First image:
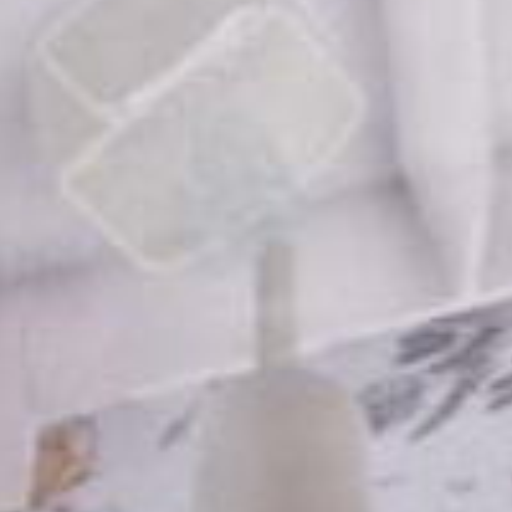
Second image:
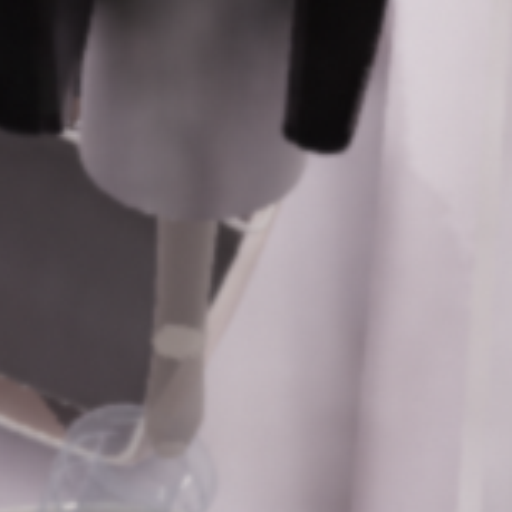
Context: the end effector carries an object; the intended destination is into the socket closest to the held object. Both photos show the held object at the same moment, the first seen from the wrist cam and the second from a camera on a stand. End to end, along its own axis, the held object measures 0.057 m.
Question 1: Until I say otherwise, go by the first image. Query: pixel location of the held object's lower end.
(274, 244)
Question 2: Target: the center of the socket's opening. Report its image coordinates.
(254, 235)
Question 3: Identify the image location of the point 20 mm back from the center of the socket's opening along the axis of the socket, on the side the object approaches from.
(310, 360)
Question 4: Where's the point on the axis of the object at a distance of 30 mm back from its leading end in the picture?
(280, 457)
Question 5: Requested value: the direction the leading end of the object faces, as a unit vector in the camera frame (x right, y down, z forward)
[-0.01, -0.63, 0.77]
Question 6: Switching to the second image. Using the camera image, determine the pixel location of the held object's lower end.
(171, 449)
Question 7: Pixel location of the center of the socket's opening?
(144, 455)
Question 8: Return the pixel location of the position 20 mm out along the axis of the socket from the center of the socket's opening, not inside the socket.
(228, 252)
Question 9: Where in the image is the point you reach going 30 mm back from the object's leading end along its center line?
(195, 115)
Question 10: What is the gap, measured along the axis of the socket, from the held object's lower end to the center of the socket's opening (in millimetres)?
1.7 mm
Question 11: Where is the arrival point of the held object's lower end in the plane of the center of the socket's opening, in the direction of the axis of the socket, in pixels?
(164, 465)
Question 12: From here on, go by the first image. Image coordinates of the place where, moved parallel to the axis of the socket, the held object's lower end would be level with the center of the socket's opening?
(269, 234)
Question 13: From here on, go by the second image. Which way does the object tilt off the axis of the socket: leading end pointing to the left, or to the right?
right
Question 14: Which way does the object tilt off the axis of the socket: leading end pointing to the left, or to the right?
right
